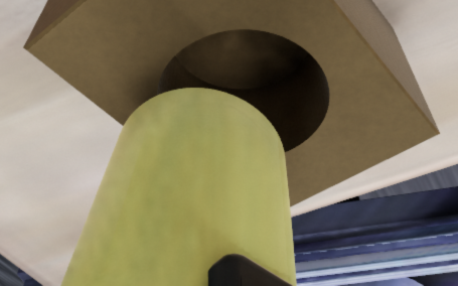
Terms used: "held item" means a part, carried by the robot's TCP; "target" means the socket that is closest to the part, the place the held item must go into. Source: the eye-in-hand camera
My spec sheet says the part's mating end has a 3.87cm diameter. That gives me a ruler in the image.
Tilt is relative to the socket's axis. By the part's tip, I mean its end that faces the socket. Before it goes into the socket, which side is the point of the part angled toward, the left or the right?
It's angled toward the right.
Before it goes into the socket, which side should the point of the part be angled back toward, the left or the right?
It should be angled back toward the left.
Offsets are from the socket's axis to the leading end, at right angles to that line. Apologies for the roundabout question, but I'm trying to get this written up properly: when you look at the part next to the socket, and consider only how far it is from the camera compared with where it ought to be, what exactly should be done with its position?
Move it closer to the camera
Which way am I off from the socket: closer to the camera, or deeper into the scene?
Deeper into the scene.
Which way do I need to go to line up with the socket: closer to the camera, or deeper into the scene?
Closer to the camera.
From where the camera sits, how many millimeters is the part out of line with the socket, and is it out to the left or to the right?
10 mm, to the left
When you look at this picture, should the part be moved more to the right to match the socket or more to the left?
right
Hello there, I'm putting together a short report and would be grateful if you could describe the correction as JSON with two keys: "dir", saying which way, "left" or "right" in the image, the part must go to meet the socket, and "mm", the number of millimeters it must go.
{"dir": "right", "mm": 10}
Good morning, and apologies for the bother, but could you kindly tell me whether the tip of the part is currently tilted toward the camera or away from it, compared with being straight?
Away
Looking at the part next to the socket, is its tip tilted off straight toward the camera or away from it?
Its tip is tilted off away from the camera.
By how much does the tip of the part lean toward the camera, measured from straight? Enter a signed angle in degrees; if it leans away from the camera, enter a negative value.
-10°
